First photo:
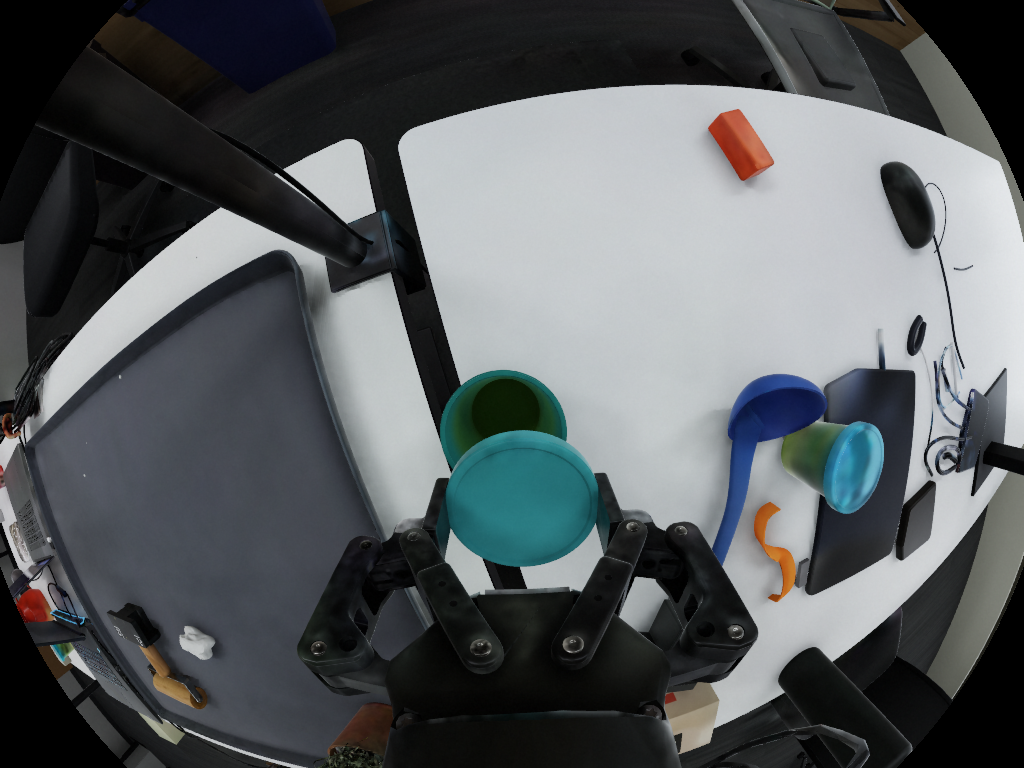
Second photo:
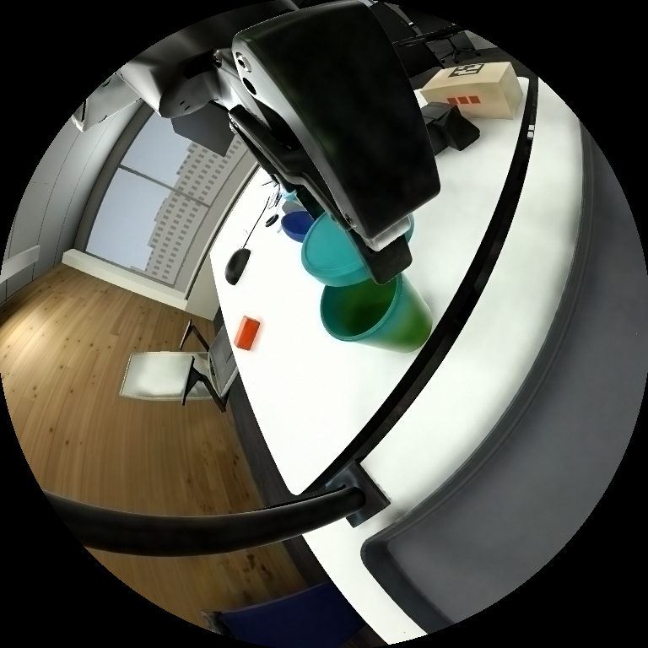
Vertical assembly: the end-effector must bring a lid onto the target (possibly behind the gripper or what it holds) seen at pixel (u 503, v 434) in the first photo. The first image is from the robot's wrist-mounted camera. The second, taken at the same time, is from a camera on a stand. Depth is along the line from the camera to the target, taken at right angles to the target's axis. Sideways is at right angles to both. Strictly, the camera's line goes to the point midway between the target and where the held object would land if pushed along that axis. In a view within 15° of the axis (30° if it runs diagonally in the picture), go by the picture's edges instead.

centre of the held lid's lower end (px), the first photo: (522, 499)
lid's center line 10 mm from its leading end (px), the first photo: (522, 510)
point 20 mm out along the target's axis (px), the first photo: (502, 443)
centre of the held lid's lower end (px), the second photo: (357, 236)
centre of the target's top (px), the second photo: (355, 291)
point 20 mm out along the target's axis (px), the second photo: (334, 278)
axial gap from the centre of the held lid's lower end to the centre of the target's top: 20 mm
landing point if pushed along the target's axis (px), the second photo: (376, 253)
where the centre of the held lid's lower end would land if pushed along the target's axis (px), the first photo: (521, 484)
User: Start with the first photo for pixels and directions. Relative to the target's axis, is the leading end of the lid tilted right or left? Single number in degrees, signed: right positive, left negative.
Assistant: 1
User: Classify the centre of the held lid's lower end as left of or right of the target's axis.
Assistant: right
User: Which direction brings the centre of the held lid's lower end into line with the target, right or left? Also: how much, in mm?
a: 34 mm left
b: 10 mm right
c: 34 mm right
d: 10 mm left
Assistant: d
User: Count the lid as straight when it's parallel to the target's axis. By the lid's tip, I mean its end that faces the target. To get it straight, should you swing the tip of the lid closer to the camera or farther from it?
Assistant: farther
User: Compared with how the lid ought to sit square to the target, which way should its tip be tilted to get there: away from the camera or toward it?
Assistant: Away from the camera
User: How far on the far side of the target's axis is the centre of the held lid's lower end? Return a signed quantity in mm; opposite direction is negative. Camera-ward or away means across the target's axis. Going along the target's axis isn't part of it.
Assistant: 27
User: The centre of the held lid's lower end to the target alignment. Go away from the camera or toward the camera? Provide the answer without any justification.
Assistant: toward
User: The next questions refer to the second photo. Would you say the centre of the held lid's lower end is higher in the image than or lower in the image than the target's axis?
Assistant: higher
